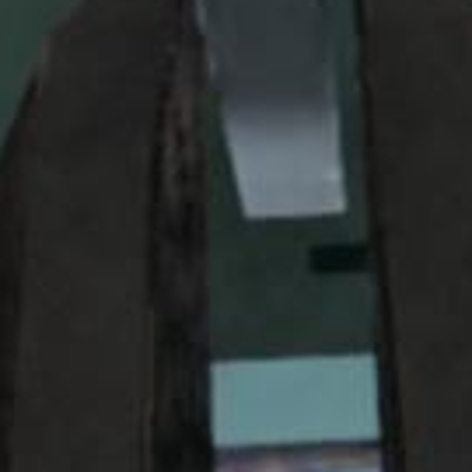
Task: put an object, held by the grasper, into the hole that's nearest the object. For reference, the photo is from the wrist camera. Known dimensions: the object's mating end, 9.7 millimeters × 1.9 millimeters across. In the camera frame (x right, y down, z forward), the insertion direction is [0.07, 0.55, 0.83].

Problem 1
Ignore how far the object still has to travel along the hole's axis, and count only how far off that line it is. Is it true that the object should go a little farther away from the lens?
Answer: No

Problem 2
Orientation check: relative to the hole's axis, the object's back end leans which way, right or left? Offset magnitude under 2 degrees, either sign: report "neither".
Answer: neither

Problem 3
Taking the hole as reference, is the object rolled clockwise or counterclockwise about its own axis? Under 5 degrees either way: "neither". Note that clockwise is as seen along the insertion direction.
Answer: neither

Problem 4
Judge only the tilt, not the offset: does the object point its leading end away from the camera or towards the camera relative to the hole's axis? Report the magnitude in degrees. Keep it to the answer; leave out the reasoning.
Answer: Away, 0.9 degrees

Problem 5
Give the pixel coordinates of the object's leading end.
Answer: (295, 207)

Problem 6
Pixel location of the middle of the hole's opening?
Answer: (360, 257)

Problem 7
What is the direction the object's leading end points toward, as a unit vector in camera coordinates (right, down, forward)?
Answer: [0.07, 0.54, 0.84]

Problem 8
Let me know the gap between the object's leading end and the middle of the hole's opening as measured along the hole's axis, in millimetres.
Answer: 11 mm

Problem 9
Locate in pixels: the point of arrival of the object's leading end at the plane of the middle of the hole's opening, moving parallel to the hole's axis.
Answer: (301, 245)
